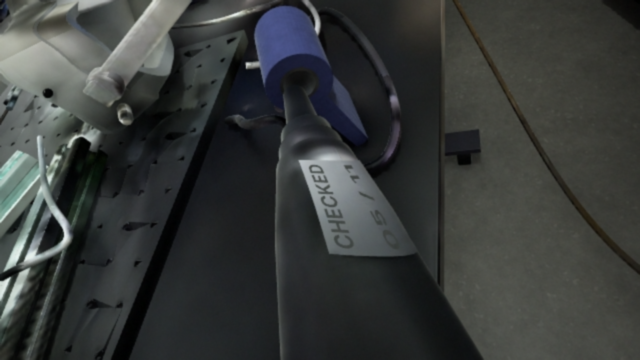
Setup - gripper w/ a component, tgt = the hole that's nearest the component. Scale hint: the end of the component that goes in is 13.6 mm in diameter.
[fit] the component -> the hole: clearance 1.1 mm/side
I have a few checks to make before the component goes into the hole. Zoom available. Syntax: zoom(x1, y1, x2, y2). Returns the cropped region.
zoom(190, 50, 380, 240)
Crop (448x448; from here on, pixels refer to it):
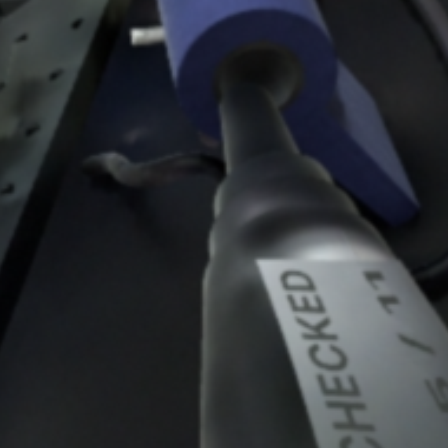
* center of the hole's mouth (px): [258, 82]
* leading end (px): [246, 105]
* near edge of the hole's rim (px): [249, 50]
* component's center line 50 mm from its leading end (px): [301, 288]
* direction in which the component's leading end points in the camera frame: [-0.21, -0.70, 0.69]
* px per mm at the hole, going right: 4.9
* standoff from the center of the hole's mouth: 15.8 mm
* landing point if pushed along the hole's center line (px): [233, 57]
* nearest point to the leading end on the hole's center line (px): [273, 130]
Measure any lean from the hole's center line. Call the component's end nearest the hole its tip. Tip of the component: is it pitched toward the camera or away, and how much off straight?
Away, 4°
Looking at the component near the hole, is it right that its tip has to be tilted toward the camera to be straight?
Yes
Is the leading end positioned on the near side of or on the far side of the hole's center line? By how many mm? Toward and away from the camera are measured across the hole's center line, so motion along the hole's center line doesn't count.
near side, 7.3 mm
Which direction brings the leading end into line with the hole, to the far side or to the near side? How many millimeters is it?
far side, 7.3 mm
